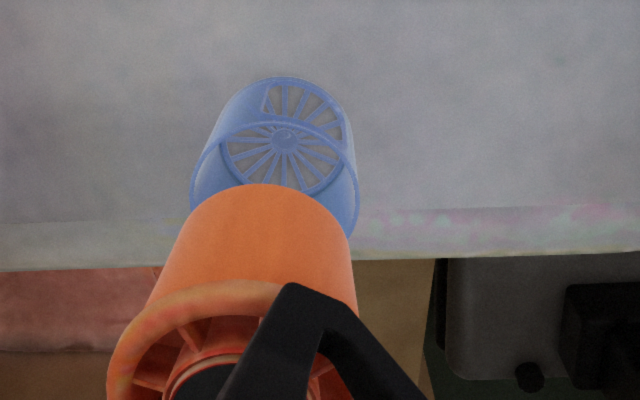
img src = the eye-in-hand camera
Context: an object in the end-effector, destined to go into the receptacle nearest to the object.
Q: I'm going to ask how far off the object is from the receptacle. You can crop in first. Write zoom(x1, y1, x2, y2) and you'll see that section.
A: zoom(150, 10, 520, 380)
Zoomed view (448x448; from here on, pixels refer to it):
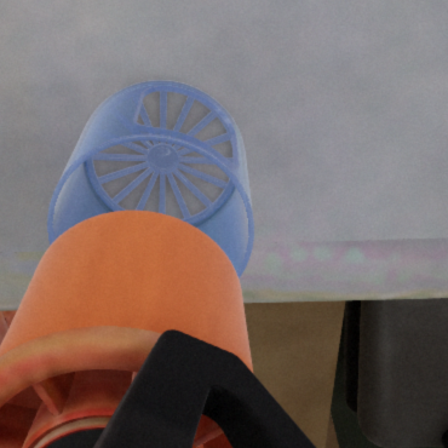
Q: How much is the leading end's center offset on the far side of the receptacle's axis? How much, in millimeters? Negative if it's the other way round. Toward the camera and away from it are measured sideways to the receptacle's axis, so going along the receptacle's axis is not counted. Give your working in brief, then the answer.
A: Leading end at [137, 303], receptacle at [150, 232]
Gap along the axis ≈ 32.4 mm
Pushed straight in, it lands at [148, 239]
Its miss has a component of 6.9 px farther from the camera
Scale that way ≈ 3.26 px/mm
Offset = 6.9 / 3.26 = 2.1 mm
Answer: 2.1
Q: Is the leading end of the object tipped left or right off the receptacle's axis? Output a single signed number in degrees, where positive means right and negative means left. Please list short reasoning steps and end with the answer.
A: Leading end at [137, 303]
30 mm back along its center line: [125, 384]
If it were straight, that would be at [124, 383]
The difference has a component of 1.8 px right
At about 4.97 px/mm, that's 1.8 / 4.97 = 0.4 mm
Its tail end leans asin(0.4 / 30) = 1° that way, so its leading end points left
Answer: -1
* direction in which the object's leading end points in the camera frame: [0.00, -0.47, 0.88]
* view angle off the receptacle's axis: 28°
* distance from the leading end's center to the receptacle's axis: 2.1 mm
